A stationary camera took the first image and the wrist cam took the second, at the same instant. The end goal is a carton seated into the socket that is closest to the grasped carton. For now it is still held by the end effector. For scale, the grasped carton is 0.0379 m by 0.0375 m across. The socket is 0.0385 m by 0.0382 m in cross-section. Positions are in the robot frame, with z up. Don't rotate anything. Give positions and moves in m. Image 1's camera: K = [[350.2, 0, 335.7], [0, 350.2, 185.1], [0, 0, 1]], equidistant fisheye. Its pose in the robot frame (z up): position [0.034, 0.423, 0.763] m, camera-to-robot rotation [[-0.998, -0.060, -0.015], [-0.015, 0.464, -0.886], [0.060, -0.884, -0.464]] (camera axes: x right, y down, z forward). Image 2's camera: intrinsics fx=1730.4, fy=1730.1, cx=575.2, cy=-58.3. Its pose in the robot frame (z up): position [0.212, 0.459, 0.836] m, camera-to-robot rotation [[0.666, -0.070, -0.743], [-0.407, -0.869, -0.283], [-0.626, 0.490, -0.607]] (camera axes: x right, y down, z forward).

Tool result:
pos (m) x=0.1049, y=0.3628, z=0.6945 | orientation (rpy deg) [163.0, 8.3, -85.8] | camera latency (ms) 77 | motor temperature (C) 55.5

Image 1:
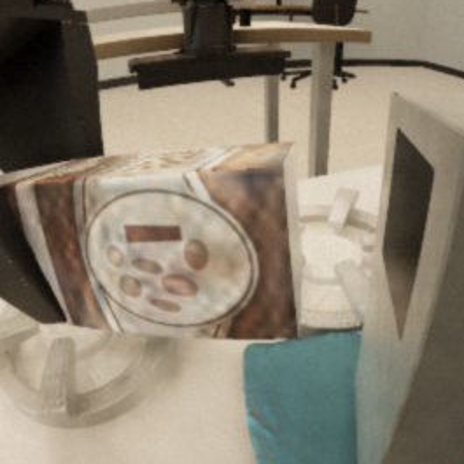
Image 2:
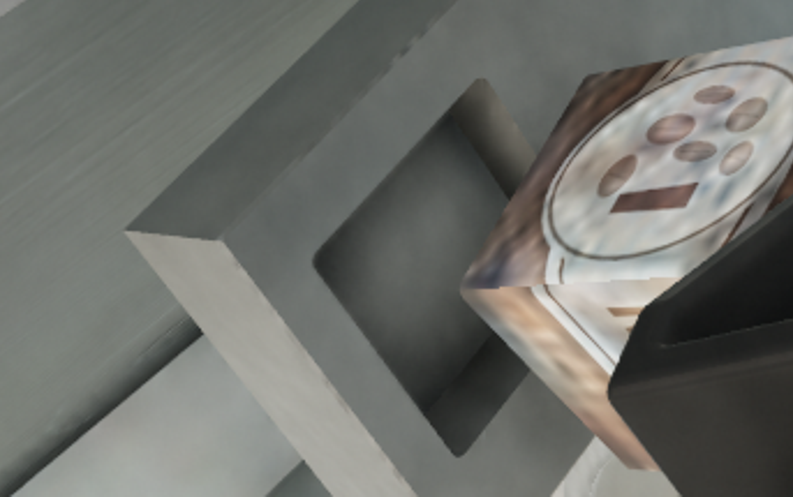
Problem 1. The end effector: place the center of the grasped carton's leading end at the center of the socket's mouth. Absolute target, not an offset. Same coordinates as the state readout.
x=0.0807, y=0.3648, z=0.6989
